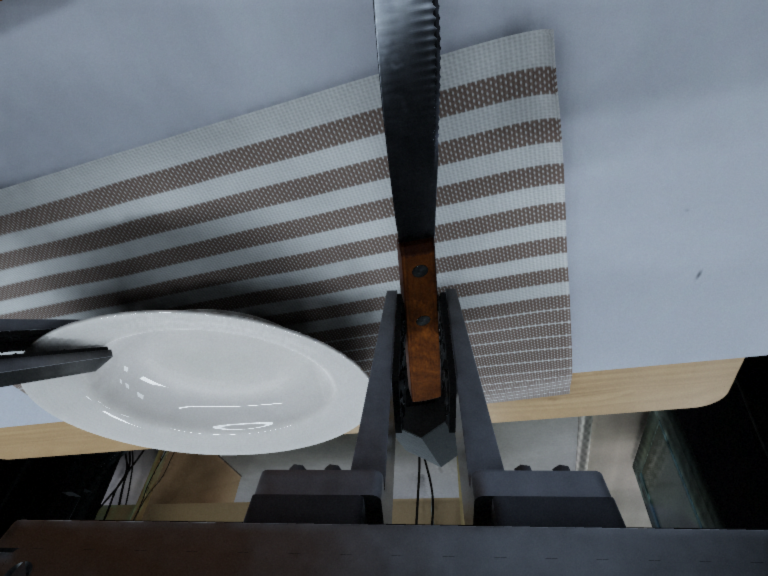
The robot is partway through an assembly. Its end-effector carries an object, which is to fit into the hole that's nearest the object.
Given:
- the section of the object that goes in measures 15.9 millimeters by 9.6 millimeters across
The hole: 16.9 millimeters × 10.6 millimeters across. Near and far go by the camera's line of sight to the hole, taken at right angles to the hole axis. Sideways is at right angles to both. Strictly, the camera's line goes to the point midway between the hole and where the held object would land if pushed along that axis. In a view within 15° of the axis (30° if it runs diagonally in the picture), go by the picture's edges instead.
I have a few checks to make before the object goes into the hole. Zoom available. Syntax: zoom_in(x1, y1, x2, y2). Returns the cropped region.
zoom_in(340, 310, 480, 450)
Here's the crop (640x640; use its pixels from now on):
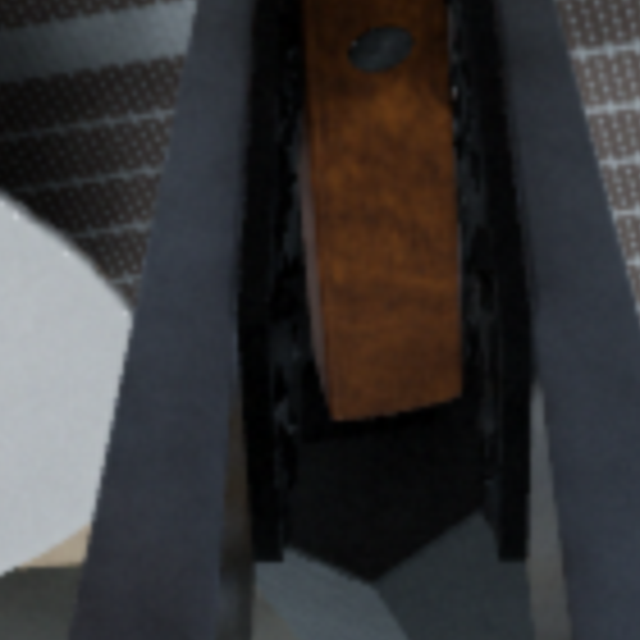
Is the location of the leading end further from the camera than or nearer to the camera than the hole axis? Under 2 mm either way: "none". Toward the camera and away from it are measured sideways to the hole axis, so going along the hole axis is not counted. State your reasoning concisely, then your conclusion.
Leading end at [393, 377], hole at [372, 391]
Gap along the axis ≈ 5.0 mm
Pushed straight in, it lands at [407, 401]
Its miss has a component of 25.9 px nearer to the camera
Scale that way ≈ 7.55 px/mm
Offset = 25.9 / 7.55 = 3.4 mm
So: nearer
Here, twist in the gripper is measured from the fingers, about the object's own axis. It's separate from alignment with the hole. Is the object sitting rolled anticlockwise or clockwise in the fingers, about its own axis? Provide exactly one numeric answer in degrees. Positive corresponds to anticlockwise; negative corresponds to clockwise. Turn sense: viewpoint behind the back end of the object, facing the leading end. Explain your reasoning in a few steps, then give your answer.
Across its leading end, its midline runs from [325, 391] to [460, 363]
Square in the fingers, that would run from [323, 379] to [463, 376]
So it's rolled about 12° anticlockwise
So: 12
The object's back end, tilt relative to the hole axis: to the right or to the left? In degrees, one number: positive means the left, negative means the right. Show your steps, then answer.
Leading end at [393, 377]
50 mm back along its center line: [374, 85]
If it were straight, that would be at [231, 98]
The difference has a component of 128.8 px to the right
At about 10.78 px/mm, that's 128.8 / 10.78 = 11.9 mm
Its back end leans asin(11.9 / 50) = 14° that way, so its leading end points to the left
So: -14
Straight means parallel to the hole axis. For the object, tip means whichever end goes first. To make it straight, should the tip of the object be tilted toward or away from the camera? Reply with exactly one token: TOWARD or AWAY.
TOWARD
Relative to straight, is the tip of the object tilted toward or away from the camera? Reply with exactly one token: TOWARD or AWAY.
AWAY
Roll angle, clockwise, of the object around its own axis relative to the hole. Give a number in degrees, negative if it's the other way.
-13
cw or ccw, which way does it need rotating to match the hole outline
cw
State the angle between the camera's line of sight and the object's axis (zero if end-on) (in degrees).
32°
